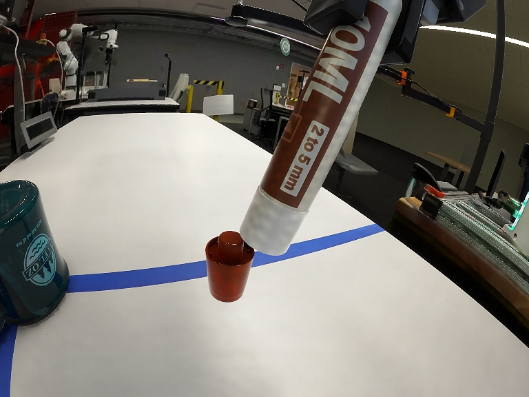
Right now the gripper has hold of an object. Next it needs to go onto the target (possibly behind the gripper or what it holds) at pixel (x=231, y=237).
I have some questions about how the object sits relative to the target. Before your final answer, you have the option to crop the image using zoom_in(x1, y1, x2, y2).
zoom_in(190, 170, 320, 300)
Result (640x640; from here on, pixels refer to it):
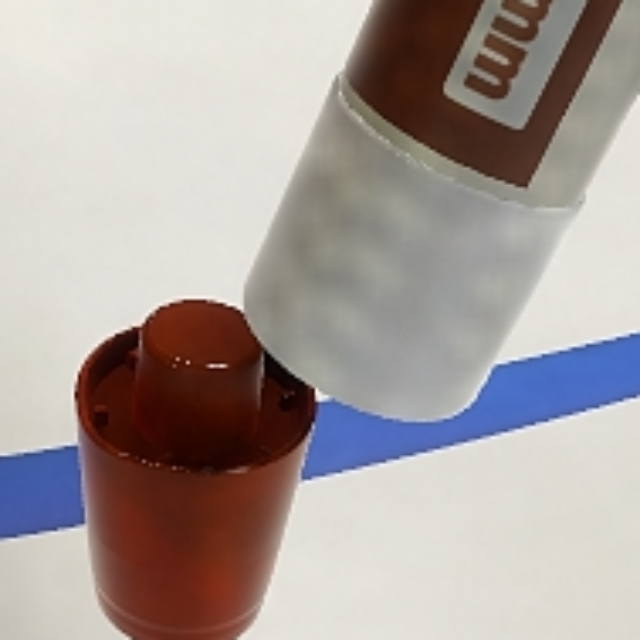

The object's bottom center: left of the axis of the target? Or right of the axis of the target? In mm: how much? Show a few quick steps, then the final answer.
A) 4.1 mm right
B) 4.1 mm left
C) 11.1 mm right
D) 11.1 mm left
Bottom at (360,338), target at (203,331)
Gap along the axis ≈ 3.4 mm
Pushed straight on, it lands at (353,377)
Its miss has a component of 155.1 px right
Scale that way ≈ 14.03 px/mm
Offset = 155.1 / 14.03 = 11.1 mm
Final answer: C

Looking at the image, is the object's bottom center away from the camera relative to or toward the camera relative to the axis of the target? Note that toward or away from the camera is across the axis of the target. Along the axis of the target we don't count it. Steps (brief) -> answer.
Bottom at (360,338), target at (203,331)
Gap along the axis ≈ 3.4 mm
Pushed straight on, it lands at (353,377)
Its miss has a component of 22.3 px toward the camera
Scale that way ≈ 8.43 px/mm
Offset = 22.3 / 8.43 = 2.6 mm
Final answer: Toward

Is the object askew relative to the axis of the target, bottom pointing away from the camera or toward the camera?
Toward
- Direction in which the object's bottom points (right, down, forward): [-0.40, 0.85, 0.34]
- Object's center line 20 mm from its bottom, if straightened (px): (413,71)
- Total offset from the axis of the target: 11.4 mm
